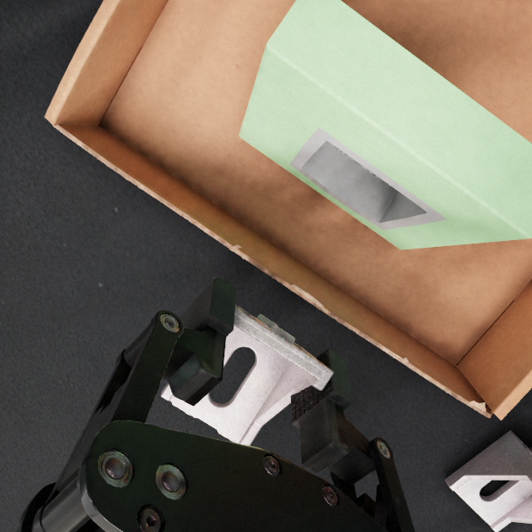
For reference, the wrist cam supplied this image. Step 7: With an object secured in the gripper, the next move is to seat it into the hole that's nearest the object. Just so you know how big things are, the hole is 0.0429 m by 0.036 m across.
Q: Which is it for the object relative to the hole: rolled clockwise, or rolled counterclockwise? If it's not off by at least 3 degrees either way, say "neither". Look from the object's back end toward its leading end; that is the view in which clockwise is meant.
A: neither
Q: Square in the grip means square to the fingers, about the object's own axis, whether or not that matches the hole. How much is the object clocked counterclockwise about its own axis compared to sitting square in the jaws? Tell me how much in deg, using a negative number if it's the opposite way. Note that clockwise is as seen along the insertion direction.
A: +14.0
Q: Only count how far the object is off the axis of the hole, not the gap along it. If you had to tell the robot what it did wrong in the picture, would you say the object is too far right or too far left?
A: I'd say it's too far right.
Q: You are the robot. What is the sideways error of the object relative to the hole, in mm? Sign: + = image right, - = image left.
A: +2.7 mm
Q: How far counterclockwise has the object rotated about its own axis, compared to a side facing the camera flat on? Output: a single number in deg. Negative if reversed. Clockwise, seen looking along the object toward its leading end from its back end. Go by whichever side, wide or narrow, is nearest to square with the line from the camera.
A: -11.2
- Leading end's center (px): [276, 324]
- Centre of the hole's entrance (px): [356, 188]
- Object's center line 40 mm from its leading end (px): [206, 432]
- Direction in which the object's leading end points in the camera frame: [0.54, -0.84, 0.07]
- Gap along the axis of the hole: 0.0511 m
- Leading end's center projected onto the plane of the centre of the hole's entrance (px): [362, 192]
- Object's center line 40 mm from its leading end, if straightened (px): [206, 432]
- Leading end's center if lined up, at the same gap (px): [269, 320]
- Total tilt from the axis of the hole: 0.4 degrees
